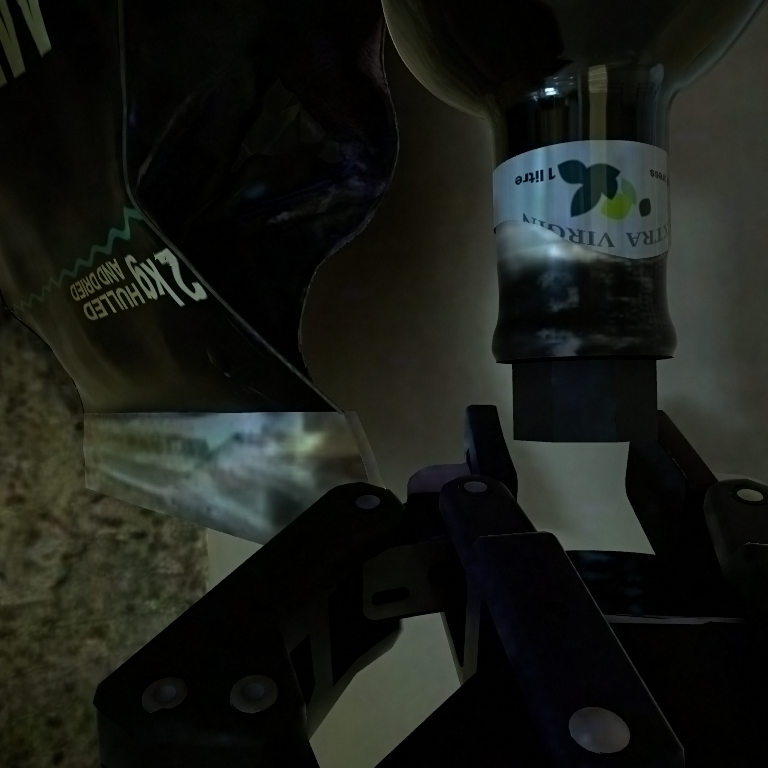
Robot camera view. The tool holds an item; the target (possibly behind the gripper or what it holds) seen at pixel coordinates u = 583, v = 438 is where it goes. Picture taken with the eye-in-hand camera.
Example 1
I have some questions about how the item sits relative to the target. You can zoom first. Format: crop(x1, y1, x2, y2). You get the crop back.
crop(430, 310, 760, 640)
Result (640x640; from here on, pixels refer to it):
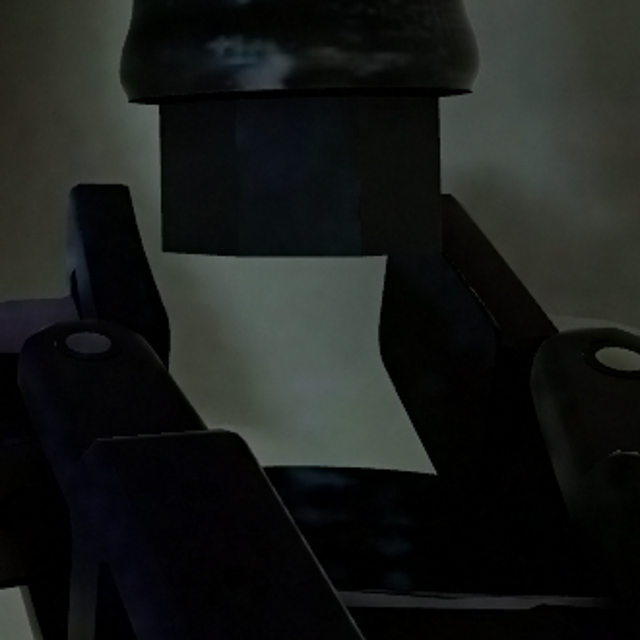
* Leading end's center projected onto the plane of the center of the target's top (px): [316, 250]
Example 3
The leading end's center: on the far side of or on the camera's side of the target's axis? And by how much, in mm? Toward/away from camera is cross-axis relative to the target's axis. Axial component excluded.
Can't tell exactly from this view: somewhere between 15 mm to the camera's side and 0 mm. A closer look or another angle would help.
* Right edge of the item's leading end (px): [508, 498]
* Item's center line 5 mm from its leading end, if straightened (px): [323, 547]
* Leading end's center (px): [322, 494]
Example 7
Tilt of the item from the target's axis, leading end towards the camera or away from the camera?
Away
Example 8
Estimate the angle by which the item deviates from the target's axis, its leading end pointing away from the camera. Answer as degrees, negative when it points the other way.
20.7
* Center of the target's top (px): [298, 249]
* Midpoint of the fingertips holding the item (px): [255, 263]
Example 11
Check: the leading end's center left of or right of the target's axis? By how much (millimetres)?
Right, 2 mm
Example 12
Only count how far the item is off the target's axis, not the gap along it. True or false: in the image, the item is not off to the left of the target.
True
